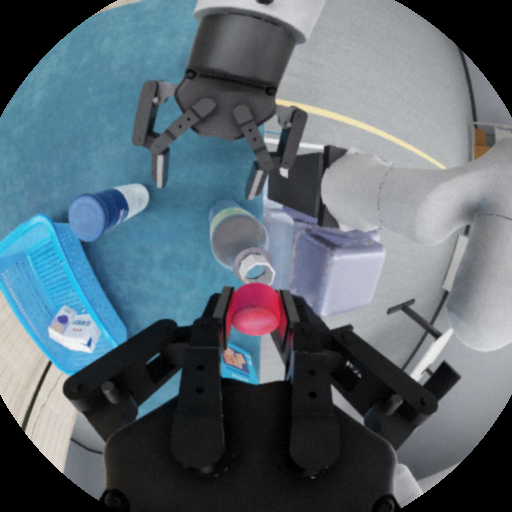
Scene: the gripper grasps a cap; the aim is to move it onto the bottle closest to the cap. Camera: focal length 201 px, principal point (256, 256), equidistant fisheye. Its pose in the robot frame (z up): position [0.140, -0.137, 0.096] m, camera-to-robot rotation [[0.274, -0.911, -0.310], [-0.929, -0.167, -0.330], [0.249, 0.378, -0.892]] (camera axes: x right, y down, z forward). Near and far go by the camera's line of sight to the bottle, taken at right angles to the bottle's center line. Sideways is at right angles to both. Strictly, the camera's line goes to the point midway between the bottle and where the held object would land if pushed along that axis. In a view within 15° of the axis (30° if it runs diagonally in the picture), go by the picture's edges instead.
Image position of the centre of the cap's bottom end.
(255, 300)
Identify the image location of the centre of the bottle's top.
(259, 277)
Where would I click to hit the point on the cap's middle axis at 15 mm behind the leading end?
(255, 317)
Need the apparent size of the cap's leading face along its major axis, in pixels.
45 px
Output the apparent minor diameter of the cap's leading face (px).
32 px
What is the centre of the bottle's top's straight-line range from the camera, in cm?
14.6 cm
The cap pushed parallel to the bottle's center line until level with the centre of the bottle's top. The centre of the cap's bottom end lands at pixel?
(249, 286)
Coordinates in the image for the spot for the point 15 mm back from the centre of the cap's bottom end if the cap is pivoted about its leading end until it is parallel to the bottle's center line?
(261, 314)
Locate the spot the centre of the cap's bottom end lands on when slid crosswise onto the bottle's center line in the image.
(266, 290)
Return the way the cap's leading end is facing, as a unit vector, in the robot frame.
[0.22, -0.20, -0.95]
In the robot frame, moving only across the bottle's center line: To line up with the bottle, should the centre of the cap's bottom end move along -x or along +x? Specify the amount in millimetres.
+x, 9 mm
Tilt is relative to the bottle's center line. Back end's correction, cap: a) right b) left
a
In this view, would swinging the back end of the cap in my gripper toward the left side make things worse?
Yes
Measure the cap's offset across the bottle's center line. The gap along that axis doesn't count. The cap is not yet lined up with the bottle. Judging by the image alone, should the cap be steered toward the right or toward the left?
Toward the right
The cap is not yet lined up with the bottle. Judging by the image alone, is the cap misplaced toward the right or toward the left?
Toward the left
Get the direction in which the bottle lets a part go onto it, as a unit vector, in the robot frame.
[0.00, 0.00, -1.00]
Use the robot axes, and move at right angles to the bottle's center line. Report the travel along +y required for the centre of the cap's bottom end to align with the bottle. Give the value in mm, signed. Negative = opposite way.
-5
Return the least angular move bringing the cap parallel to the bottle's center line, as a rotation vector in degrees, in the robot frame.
[12, 13, 0]
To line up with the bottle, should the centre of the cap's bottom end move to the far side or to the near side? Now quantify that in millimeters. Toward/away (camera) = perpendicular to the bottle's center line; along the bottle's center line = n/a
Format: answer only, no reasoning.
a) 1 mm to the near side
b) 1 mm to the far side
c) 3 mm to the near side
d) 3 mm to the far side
c
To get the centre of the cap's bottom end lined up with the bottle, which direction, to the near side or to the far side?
Near side
